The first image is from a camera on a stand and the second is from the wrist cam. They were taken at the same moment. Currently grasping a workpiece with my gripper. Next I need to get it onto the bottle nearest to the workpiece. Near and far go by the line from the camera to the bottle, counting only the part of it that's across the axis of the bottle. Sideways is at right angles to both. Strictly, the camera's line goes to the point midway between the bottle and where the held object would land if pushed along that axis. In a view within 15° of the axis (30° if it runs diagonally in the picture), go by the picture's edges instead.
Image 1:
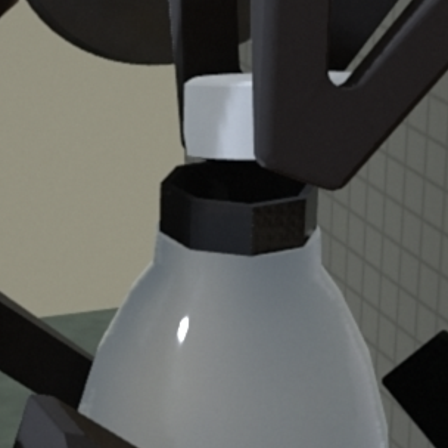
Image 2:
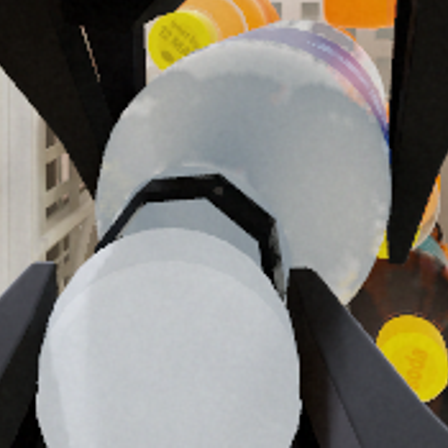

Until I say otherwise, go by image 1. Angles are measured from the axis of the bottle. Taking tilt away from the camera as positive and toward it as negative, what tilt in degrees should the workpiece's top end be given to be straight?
-12°
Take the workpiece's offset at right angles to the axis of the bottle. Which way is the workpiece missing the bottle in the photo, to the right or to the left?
It's missing it to the right.
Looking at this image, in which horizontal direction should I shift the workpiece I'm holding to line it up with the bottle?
To the left.
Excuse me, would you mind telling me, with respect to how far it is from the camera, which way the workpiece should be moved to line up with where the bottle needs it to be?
Nearer the camera
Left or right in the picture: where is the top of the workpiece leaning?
Left
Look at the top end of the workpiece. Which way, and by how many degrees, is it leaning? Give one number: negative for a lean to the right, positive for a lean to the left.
+3°
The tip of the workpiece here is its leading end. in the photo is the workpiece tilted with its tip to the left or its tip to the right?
right
